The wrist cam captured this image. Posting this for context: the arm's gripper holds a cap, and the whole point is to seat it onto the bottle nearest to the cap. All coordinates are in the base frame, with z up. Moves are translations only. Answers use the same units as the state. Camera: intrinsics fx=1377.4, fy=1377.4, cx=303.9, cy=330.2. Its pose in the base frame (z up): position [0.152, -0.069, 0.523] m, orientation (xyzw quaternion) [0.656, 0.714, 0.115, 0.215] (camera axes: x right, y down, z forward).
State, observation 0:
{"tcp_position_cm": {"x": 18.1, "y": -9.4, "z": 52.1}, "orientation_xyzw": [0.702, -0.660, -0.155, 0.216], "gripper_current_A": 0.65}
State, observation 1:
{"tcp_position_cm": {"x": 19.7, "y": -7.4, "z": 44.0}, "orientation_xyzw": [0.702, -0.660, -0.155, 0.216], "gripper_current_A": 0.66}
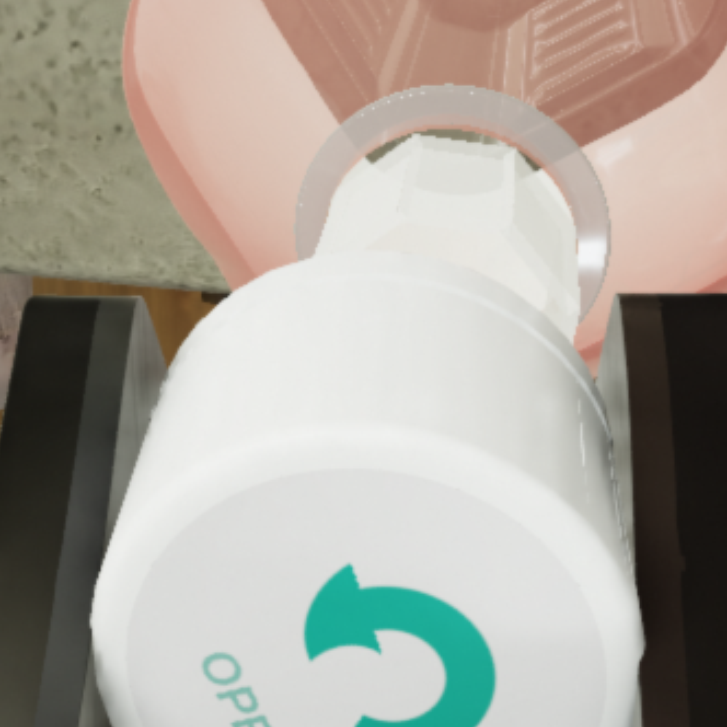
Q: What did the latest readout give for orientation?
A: [0.702, -0.660, -0.155, 0.216]

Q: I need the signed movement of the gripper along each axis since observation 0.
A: {"x": 1.6, "y": 2.0, "z": -8.1}
